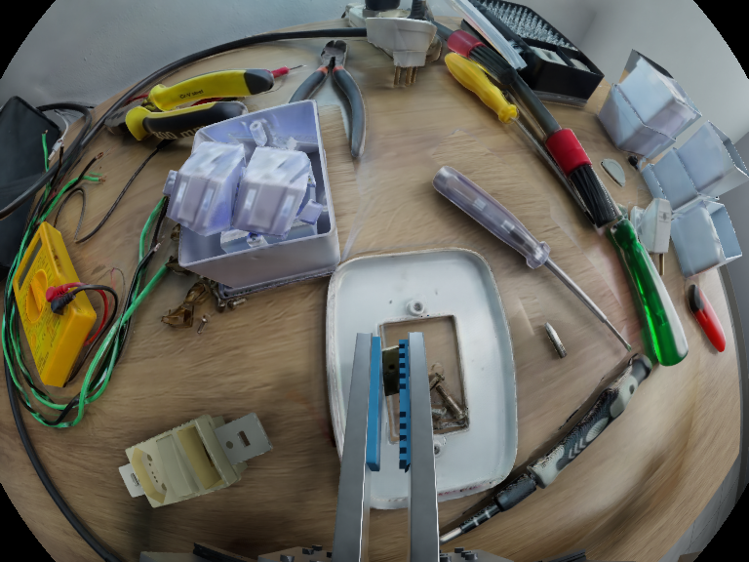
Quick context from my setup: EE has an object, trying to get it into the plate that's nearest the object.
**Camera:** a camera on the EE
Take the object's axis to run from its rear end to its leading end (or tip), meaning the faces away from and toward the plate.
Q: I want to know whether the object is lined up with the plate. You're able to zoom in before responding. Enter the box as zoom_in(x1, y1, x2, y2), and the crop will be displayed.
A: zoom_in(120, 132, 550, 562)
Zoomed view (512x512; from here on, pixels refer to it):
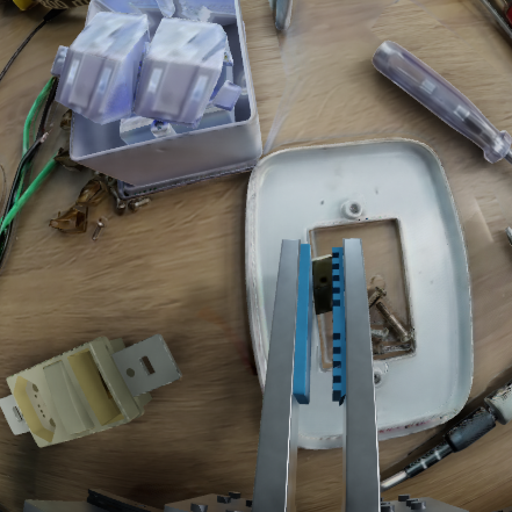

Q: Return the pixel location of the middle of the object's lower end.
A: [322, 283]

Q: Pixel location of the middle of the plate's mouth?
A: [366, 293]

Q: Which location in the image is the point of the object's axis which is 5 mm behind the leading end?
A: [323, 285]

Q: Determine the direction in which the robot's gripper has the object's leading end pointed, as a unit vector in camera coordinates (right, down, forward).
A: [-0.01, 0.14, 0.99]

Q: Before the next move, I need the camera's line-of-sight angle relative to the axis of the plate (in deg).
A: 12

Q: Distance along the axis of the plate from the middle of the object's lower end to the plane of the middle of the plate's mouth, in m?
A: Unclear when looking along the axis: probably 0.000 to 0.014 m. A side view would help.

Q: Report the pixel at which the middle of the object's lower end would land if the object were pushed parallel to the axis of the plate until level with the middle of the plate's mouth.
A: [320, 282]

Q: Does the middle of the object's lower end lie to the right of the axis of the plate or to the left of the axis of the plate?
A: left

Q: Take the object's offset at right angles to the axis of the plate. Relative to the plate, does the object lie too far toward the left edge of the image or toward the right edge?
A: It lies too far toward the left edge.

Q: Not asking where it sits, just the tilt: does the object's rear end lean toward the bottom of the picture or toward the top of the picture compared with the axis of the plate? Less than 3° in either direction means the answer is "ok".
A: down

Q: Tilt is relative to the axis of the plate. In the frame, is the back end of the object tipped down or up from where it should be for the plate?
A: down

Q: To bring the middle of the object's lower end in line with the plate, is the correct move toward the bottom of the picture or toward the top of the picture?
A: down

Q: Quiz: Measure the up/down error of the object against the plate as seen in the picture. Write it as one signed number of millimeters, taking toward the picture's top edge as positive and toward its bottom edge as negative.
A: +5 mm

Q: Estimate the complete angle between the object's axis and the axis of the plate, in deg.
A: 9
